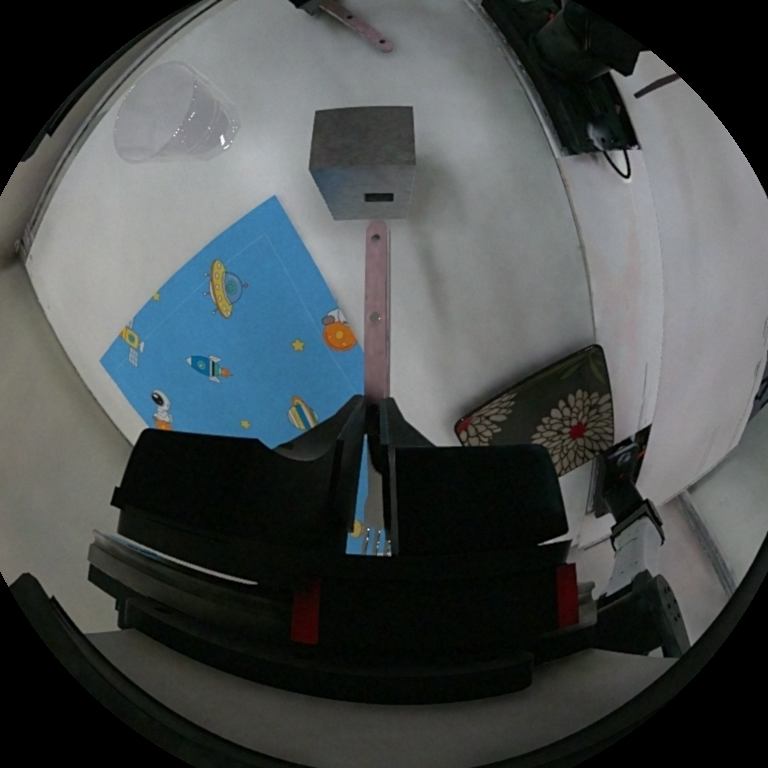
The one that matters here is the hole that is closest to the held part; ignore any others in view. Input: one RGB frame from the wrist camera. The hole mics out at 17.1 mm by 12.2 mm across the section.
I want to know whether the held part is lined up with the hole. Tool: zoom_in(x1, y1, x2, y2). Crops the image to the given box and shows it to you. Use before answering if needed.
zoom_in(320, 160, 450, 290)
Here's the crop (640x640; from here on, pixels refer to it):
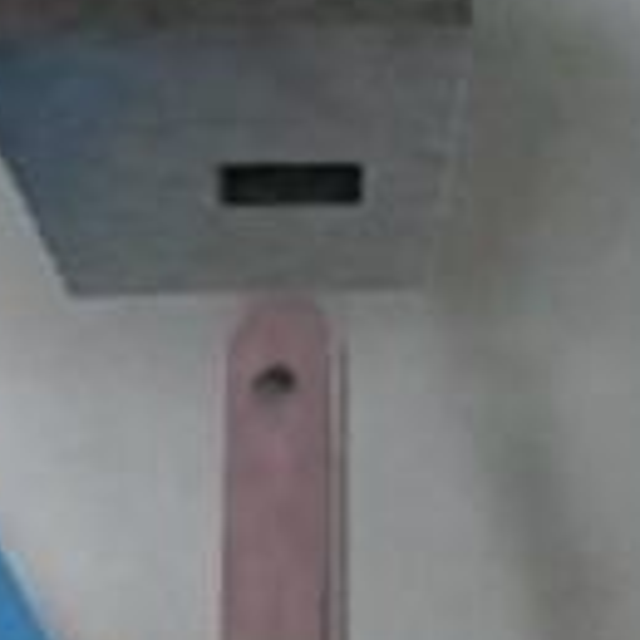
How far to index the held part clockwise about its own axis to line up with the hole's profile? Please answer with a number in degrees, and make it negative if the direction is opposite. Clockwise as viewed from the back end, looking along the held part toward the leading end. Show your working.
Across its leading end, its midline runs from (253,324) to (323,307)
Matched to the hole, that would run from (249,316) to (326,315)
So it's rolled about 23° anticlockwise
Answer: 23
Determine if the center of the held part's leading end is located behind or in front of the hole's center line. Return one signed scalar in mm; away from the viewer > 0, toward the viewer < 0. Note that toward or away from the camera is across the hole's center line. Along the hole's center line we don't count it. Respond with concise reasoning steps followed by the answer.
Leading end at (288,315), hole at (289,184)
Gap along the axis ≈ 15.9 mm
Pushed straight in, it lands at (288,197)
Its miss has a component of 12.5 px away from the viewer
Scale that way ≈ 3.51 px/mm
Offset = 12.5 / 3.51 = 3.6 mm
Answer: 3.6
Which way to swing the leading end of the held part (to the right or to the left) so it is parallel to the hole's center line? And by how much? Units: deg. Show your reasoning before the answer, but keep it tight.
Leading end at (288,315)
30 mm back along its center line: (286,542)
If it were straight, that would be at (287,559)
The difference has a component of 1.0 px to the left
At about 9.03 px/mm, that's 1.0 / 9.03 = 0.1 mm
Its back end leans asin(0.1 / 30) = 0° that way
Answer: 0°
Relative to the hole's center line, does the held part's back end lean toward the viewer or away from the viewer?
Toward
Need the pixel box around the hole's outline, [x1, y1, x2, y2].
[210, 162, 364, 207]
